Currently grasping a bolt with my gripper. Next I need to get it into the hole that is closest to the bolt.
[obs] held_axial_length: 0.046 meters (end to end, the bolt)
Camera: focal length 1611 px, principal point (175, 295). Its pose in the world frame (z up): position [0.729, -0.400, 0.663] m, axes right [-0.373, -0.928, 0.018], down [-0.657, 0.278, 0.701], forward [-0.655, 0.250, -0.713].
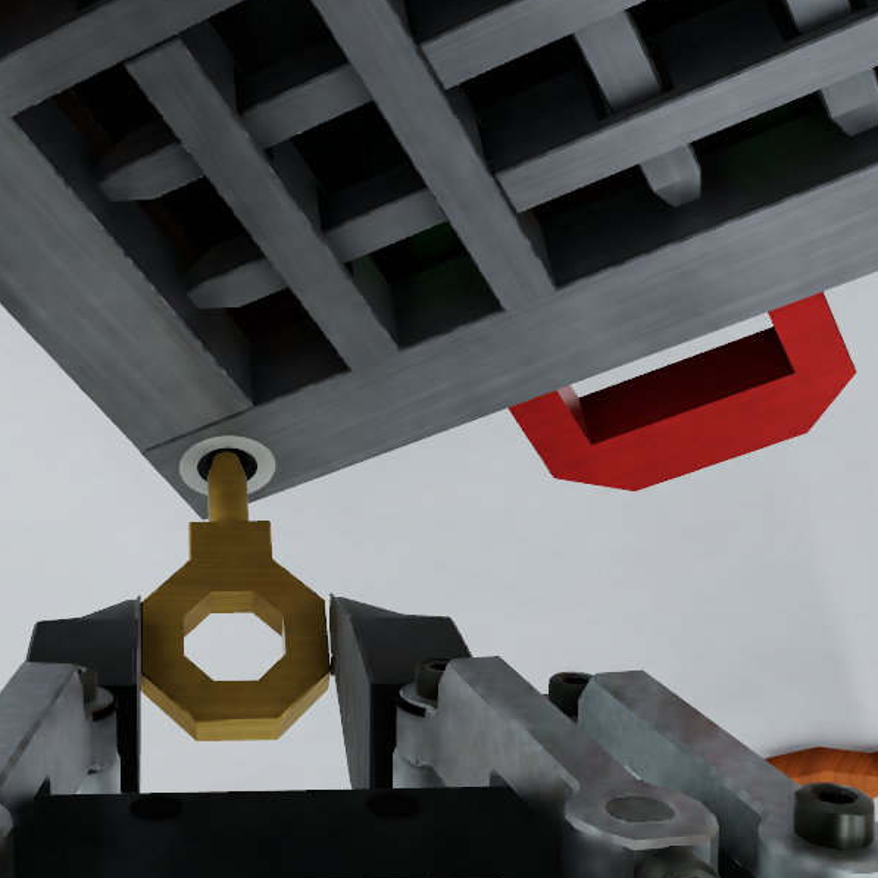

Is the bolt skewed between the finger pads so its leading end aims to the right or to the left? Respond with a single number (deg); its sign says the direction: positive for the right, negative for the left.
0
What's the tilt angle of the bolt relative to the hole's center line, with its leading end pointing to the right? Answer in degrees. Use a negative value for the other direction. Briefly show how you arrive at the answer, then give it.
Leading end at (226, 457)
30 mm back along its center line: (233, 630)
If it were straight, that would be at (234, 622)
The difference has a component of 1.9 px to the left
At about 7.1 px/mm, that's 1.9 / 7.1 = 0.3 mm
Its tail end leans asin(0.3 / 30) = 1° that way, so its leading end points to the right
=> 1
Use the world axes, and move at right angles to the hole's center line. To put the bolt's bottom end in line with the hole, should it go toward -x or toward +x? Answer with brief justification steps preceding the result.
Move to the right ≈ 0.1 mm, along [-0.32, -0.95, 0.00]
Move further from the camera ≈ 3.3 mm, along [-0.95, 0.32, 0.00]
x: 0.1 × -0.32 + 3.3 × -0.95 = -3.2 mm
=> -x
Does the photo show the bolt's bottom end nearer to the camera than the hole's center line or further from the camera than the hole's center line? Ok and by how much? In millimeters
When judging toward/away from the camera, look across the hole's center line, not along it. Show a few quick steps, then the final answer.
Leading end at (226, 457), hole at (227, 467)
Gap along the axis ≈ 0.8 mm
Pushed straight in, it lands at (225, 453)
Its miss has a component of 13.5 px nearer to the camera
Scale that way ≈ 4.14 px/mm
Offset = 13.5 / 4.14 = 3.3 mm
=> nearer, 3.3 mm
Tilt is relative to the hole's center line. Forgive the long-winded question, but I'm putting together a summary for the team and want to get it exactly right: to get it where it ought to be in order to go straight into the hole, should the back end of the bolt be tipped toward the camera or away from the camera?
Toward
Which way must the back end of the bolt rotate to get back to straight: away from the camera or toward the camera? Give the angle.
Toward the camera, 4°
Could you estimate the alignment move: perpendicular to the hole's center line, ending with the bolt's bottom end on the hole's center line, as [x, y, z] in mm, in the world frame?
[-3.1, 0.9, 0.0]
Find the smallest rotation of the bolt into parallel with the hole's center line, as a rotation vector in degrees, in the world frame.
[2, 3, 0]
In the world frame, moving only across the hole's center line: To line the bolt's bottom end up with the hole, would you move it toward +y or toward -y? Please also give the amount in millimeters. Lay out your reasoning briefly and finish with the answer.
Move to the right ≈ 0.1 mm, along [-0.32, -0.95, 0.00]
Move further from the camera ≈ 3.3 mm, along [-0.95, 0.32, 0.00]
y: 0.1 × -0.95 + 3.3 × 0.32 = 1.0 mm
=> +y, 1.0 mm
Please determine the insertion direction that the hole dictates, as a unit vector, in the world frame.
[0.00, 0.00, -1.00]
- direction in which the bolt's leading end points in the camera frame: [-0.01, -0.75, 0.67]
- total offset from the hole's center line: 3.3 mm
